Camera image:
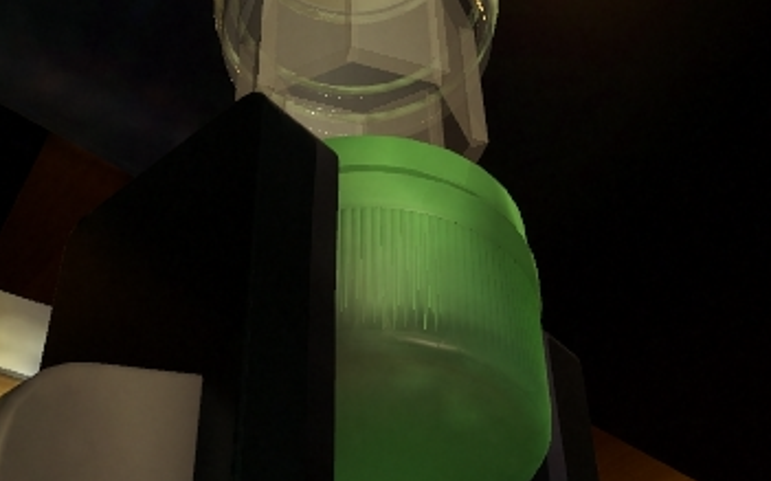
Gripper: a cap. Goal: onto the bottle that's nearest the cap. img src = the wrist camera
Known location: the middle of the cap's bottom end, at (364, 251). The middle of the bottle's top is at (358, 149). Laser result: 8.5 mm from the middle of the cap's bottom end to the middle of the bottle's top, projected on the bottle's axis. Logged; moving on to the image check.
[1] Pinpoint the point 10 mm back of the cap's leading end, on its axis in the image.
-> (365, 353)
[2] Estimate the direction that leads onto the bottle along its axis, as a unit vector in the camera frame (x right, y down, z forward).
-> [0.01, -0.72, 0.69]
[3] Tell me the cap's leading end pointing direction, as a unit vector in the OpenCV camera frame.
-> [0.02, -0.74, 0.68]
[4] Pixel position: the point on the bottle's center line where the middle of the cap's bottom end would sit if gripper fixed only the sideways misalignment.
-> (360, 223)
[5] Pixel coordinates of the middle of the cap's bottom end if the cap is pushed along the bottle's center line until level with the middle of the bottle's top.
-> (362, 176)
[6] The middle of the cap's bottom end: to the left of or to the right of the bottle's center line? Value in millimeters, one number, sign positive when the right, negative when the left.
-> 0.3
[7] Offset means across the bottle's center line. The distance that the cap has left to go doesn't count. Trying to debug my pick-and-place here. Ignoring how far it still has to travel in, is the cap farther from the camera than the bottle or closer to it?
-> Farther
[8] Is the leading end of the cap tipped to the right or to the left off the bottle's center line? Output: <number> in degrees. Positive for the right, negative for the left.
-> 0
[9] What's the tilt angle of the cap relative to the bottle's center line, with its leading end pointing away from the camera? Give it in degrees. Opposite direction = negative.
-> -1
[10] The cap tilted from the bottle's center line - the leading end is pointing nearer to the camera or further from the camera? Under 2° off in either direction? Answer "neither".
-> neither
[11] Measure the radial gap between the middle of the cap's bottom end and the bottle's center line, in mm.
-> 3.1 mm
